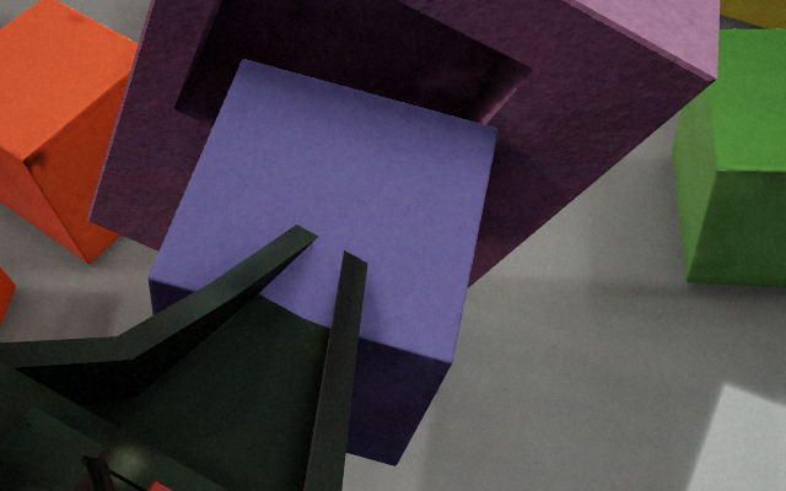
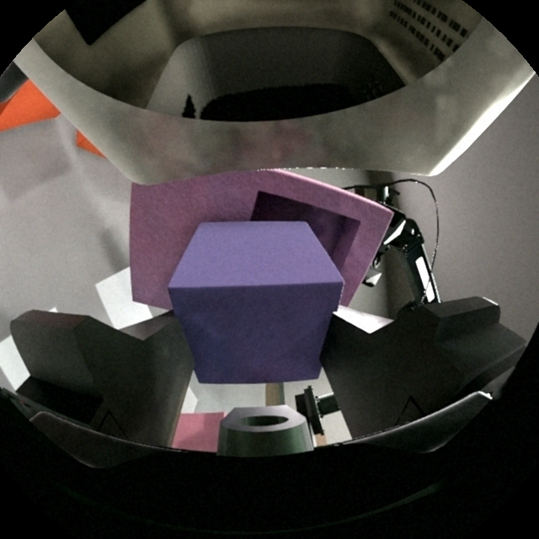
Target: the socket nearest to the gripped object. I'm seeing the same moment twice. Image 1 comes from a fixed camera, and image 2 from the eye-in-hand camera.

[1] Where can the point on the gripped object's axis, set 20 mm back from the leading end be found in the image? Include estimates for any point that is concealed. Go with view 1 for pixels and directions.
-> (333, 235)
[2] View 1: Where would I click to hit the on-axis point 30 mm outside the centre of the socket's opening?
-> (301, 194)
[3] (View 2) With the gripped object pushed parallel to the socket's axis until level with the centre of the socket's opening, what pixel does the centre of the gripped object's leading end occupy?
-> (255, 267)
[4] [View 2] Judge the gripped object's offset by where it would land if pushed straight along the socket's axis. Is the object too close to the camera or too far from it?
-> Too far
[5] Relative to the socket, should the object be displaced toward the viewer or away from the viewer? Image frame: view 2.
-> Toward the viewer
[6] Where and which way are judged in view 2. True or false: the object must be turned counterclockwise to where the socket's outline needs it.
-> False
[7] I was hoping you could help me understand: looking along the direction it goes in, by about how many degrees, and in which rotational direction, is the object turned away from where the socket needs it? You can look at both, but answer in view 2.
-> 14.3° counterclockwise
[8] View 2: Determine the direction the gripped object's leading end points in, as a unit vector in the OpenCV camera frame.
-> [-0.07, -0.50, 0.86]
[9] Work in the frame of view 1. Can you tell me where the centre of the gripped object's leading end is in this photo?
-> (353, 171)
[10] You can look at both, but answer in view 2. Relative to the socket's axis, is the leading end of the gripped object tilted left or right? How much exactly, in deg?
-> 0.2 degrees left
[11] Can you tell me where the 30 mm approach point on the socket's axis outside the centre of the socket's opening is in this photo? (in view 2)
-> (307, 283)
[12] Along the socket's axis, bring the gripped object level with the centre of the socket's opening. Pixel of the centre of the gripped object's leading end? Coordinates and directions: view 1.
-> (354, 167)
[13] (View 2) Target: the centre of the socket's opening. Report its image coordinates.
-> (297, 256)
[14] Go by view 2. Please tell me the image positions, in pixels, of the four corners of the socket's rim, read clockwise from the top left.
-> (258, 190), (363, 221), (324, 306), (233, 289)
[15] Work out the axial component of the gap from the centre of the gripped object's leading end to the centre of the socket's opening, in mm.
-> 1.1
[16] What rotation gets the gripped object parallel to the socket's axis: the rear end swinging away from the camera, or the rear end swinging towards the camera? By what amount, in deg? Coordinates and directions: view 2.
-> 0.5 degrees towards
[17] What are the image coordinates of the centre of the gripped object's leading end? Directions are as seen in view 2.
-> (255, 268)
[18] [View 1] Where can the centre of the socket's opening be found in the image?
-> (338, 91)
